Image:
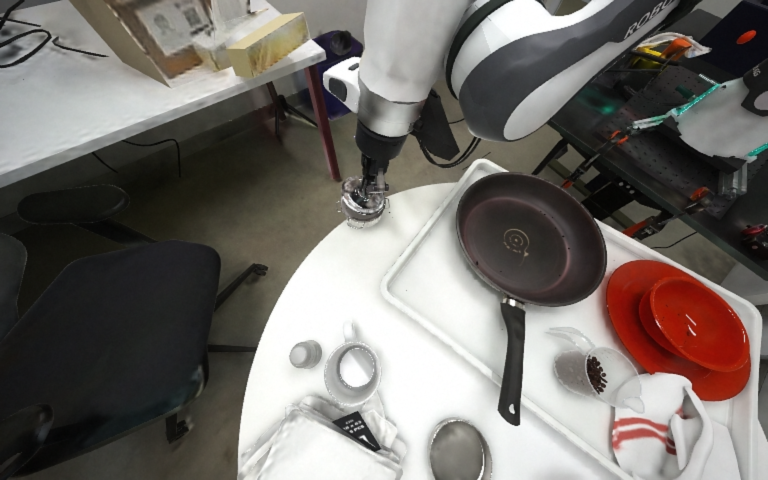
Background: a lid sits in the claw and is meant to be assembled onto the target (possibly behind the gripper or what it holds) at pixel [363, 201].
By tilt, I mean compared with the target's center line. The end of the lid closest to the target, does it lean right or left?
It leans left.
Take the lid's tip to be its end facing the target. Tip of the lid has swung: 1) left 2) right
1
